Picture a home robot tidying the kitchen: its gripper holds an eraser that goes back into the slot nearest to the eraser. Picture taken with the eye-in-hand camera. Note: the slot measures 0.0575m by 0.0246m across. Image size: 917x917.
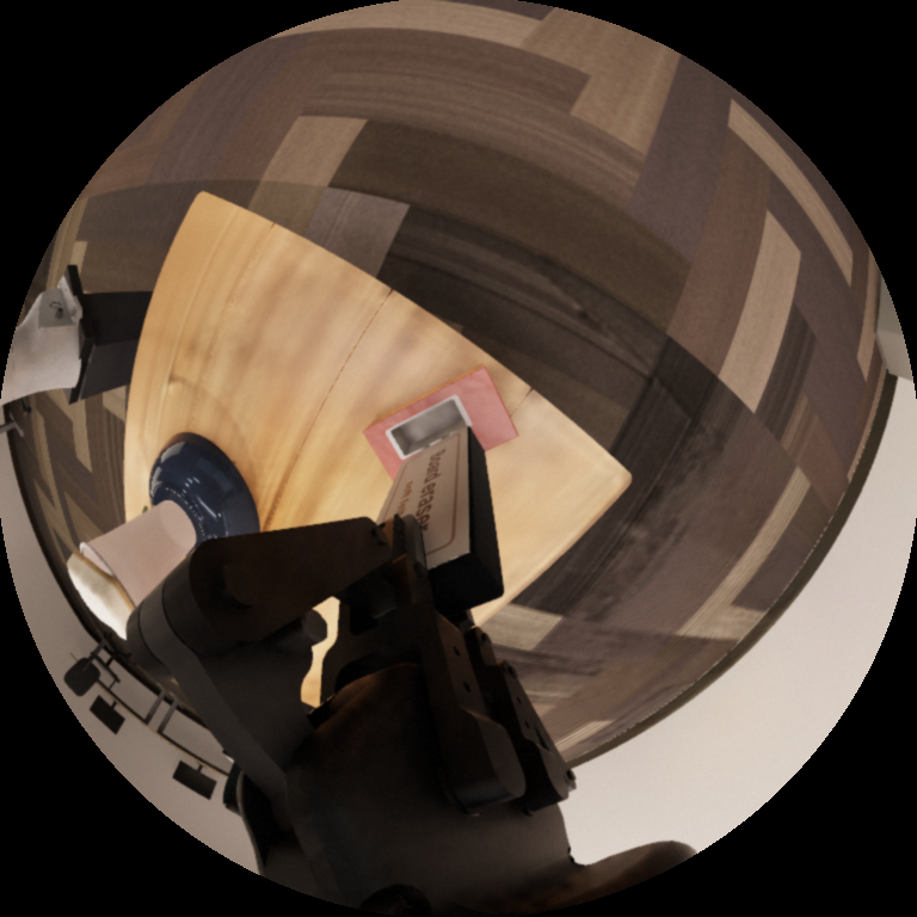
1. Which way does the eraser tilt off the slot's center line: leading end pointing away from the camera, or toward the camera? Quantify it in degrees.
toward, 1°
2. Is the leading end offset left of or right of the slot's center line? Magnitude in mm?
right, 16.7 mm
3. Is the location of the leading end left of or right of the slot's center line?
right
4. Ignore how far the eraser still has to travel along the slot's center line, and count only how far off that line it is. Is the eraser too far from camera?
Yes
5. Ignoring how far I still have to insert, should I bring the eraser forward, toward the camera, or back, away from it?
I should bring it forward.
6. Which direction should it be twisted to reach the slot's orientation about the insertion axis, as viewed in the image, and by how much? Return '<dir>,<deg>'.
clockwise,4
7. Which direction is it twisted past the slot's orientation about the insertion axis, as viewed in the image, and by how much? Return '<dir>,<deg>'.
counterclockwise,4
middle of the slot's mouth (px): x=427, y=428
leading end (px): x=442, y=456
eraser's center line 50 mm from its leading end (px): x=436, y=490
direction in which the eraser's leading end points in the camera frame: [0.02, -0.38, 0.92]
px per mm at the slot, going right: 1.3
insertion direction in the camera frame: [0.02, -0.36, 0.93]
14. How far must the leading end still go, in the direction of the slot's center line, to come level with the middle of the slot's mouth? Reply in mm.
Unclear at this size: roughly 19 to 45 mm. A closer look would help.
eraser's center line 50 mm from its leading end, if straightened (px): x=436, y=488
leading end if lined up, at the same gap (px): x=422, y=440
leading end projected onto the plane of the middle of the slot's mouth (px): x=445, y=443
